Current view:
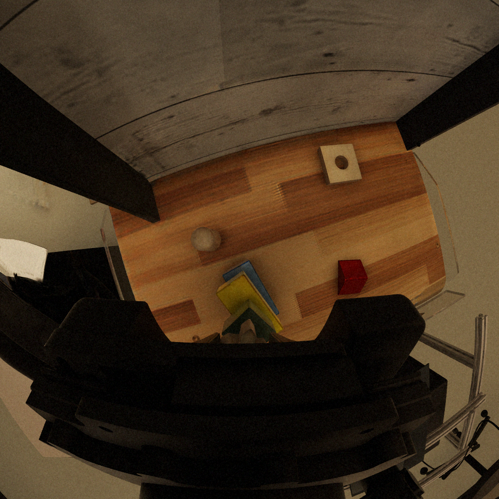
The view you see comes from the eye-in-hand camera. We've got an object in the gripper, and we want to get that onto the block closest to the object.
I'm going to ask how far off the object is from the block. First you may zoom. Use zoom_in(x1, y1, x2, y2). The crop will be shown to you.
zoom_in(200, 300, 320, 420)
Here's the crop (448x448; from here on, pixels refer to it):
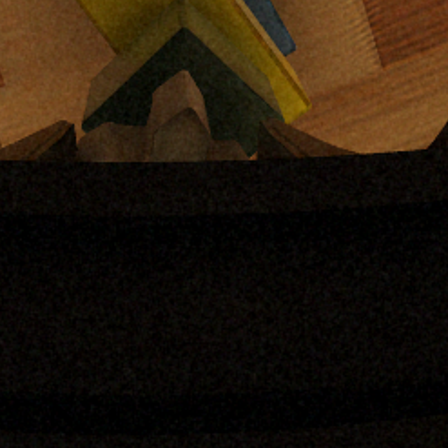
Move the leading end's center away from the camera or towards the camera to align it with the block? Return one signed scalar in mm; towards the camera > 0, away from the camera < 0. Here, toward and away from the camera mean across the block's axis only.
2.3
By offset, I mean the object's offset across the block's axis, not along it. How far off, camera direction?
2.3 mm too far from the camera.
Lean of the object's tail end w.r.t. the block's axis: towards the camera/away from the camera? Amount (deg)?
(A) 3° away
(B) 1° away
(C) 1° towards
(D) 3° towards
D
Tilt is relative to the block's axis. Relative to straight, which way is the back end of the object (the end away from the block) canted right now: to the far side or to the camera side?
Camera side
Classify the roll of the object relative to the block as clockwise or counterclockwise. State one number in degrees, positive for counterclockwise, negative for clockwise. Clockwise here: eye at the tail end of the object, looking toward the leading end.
-10
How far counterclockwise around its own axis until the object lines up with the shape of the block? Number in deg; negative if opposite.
10
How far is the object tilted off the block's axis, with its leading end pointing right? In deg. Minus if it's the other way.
0
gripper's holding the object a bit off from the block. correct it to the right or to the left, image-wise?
to the right
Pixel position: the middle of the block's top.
(184, 127)
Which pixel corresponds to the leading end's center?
(166, 153)
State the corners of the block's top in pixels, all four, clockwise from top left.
(77, 129), (184, 26), (289, 123), (183, 221)
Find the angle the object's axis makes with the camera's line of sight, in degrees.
19
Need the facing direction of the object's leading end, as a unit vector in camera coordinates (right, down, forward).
[-0.03, 0.04, 1.00]
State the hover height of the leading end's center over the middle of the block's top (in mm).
6.9
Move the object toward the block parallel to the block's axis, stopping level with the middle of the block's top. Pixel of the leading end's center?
(165, 140)
